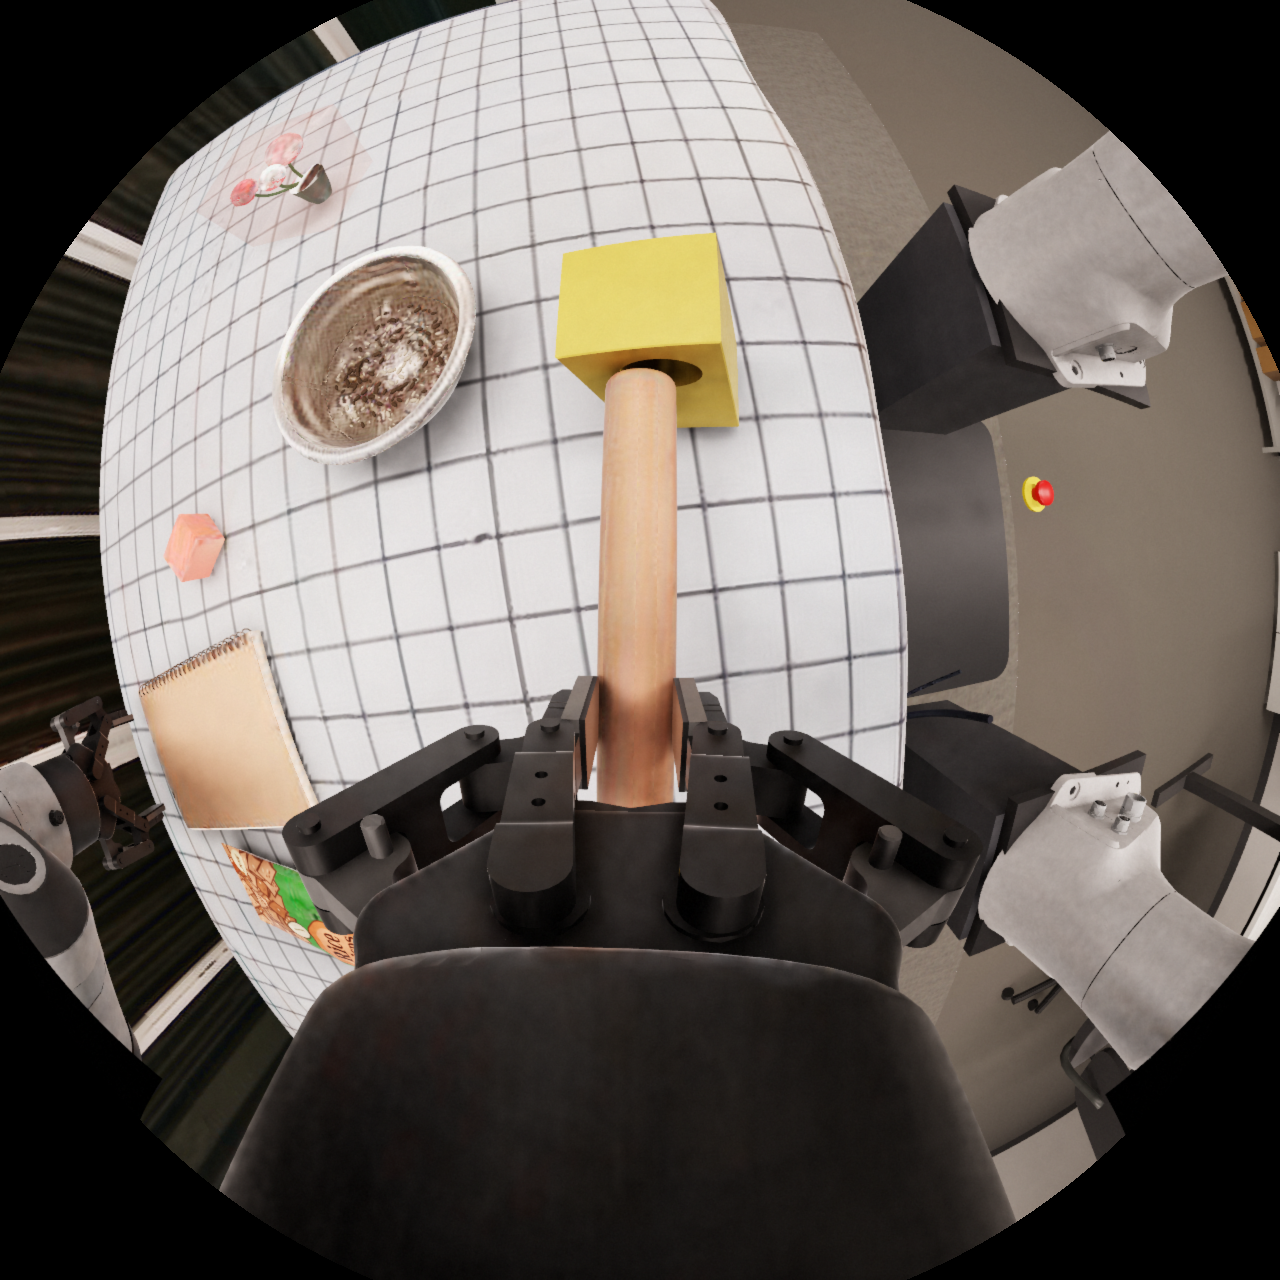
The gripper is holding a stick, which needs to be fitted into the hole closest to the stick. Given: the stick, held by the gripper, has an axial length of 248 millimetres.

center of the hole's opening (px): (660, 374)
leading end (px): (640, 381)
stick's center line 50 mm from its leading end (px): (638, 499)
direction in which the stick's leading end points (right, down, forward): [0.01, -1.00, 0.03]
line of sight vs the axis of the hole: 67°
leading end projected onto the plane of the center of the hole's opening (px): (640, 373)

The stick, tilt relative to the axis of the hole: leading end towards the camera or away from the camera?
away

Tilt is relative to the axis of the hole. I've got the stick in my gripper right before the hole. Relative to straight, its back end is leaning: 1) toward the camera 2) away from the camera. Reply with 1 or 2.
1
